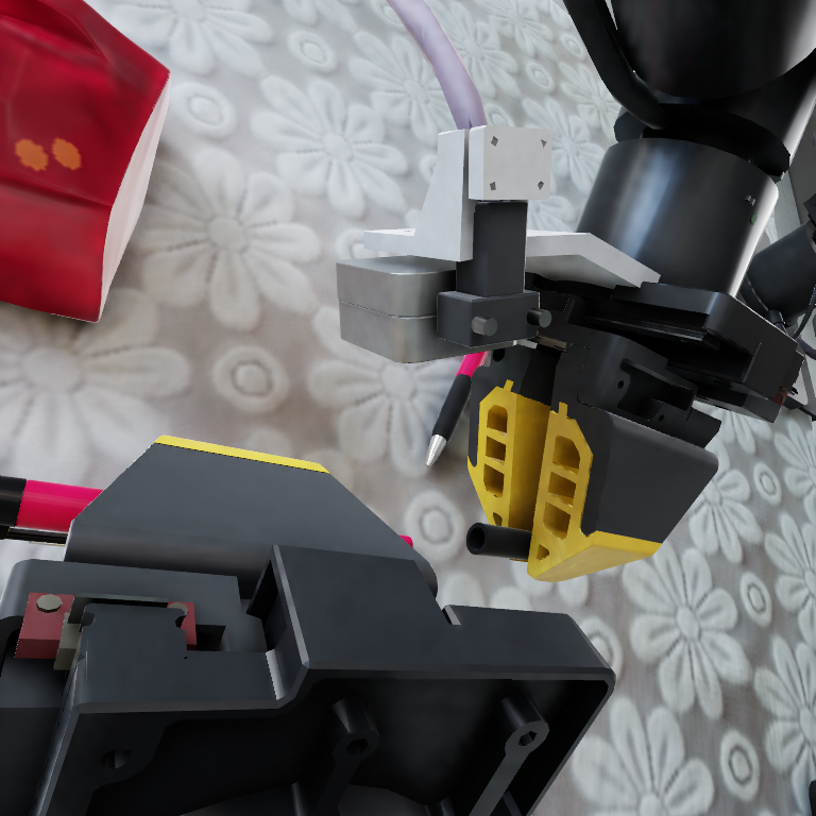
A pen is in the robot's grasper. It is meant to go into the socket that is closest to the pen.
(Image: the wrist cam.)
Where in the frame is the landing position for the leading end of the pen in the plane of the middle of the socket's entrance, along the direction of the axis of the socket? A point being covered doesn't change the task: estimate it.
[481, 557]
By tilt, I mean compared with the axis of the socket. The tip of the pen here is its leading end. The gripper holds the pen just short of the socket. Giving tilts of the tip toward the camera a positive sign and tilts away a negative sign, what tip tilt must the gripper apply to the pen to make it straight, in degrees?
-6°
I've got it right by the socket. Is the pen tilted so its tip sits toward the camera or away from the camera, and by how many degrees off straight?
Tip toward the camera, 6°
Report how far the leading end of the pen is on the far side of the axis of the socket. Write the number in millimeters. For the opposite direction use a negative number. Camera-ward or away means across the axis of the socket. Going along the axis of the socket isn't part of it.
-3.3
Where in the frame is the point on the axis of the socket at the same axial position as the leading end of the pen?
[402, 528]
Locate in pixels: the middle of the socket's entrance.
[476, 538]
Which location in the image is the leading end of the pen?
[406, 549]
